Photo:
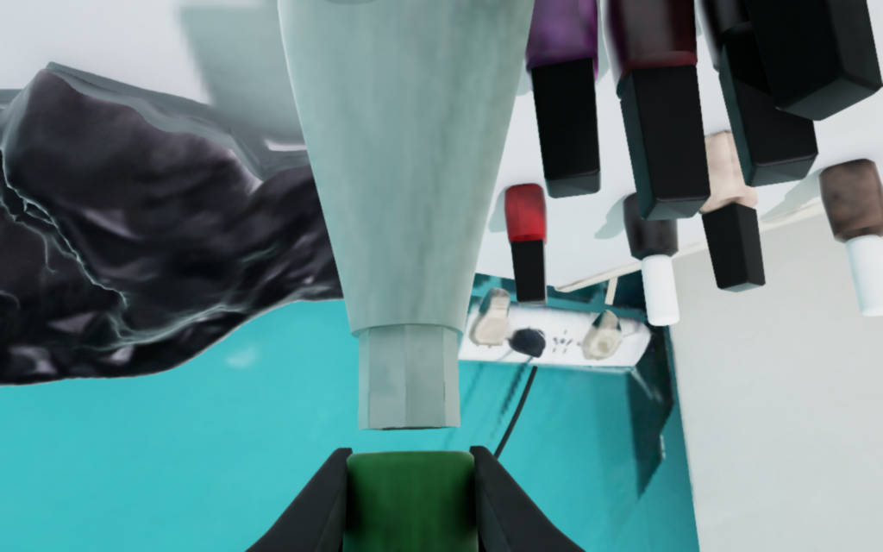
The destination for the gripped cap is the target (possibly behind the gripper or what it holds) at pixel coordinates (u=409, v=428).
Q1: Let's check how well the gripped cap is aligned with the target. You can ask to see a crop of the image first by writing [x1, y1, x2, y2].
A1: [330, 342, 540, 552]
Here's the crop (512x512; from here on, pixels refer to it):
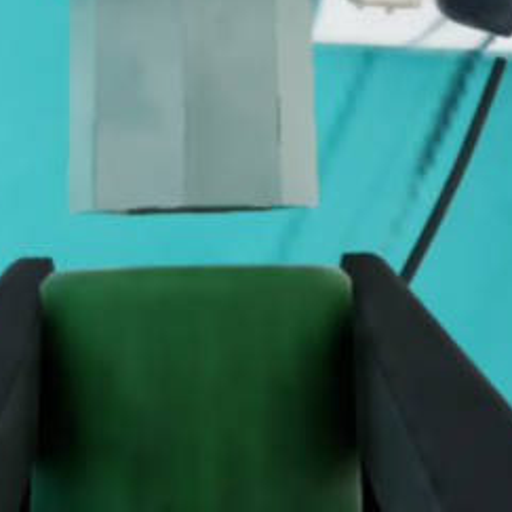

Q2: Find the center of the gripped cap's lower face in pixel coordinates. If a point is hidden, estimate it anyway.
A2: (196,268)

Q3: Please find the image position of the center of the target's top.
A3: (192,210)

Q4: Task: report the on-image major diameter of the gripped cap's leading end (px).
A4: 312

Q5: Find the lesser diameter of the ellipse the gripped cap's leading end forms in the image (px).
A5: 8

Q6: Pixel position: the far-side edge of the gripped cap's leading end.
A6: (195,271)

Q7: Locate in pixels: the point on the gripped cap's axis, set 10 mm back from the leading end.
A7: (196,415)

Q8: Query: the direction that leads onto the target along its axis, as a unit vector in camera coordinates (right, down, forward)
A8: [-0.03, -0.96, 0.28]

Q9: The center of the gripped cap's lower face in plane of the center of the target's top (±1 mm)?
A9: No

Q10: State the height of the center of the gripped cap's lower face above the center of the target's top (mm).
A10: 4.0

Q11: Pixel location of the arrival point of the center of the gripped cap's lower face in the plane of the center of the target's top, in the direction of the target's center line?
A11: (195,210)

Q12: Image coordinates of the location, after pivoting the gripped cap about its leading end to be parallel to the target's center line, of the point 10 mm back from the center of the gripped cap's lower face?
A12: (197,414)

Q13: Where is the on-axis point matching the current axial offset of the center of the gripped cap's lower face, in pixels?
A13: (193,268)

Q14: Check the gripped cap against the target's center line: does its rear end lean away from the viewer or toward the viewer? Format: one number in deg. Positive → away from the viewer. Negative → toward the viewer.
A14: -2

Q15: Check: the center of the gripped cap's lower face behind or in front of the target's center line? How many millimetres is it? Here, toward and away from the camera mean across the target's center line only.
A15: Unclear from this view: somewhere between 2.0 mm in front and 17.0 mm behind. I'd look again from closer, or from another side.

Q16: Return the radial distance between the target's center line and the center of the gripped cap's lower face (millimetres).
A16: 1.9
